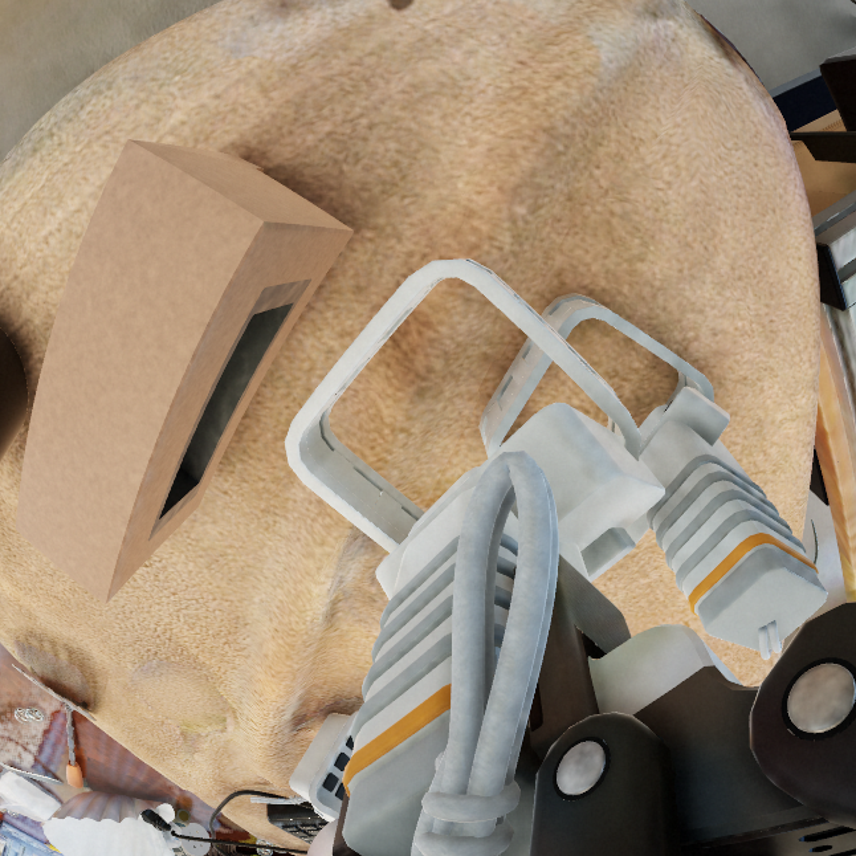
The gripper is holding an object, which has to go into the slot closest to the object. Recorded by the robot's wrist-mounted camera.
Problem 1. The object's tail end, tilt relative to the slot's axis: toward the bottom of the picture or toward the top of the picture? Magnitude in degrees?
5° down

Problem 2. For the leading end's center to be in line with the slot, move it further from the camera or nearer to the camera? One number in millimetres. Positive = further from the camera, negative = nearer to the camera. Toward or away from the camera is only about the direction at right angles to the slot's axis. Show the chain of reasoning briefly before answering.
Leading end at (359, 343), slot at (219, 413)
Gap along the axis ≈ 26.6 mm
Pushed straight in, it lands at (283, 290)
Its miss has a component of 18.0 px nearer to the camera
Scale that way ≈ 0.88 px/mm
Offset = 18.0 / 0.88 = 20.5 mm
=> 20.5

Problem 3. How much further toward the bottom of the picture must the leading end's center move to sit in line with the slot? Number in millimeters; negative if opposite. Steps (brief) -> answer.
Leading end at (359, 343), slot at (219, 413)
Gap along the axis ≈ 26.6 mm
Pushed straight in, it lands at (283, 290)
Its miss has a component of 137.9 px toward the top of the picture
Scale that way ≈ 3.41 px/mm
Offset = 137.9 / 3.41 = 40.4 mm
=> 40.4
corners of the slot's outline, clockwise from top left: (253, 314), (294, 302), (199, 482), (158, 520)
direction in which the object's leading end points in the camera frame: [-0.73, -0.62, -0.27]
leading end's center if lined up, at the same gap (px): (285, 460)
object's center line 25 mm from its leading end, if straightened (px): (432, 395)
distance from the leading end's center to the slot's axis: 45.3 mm
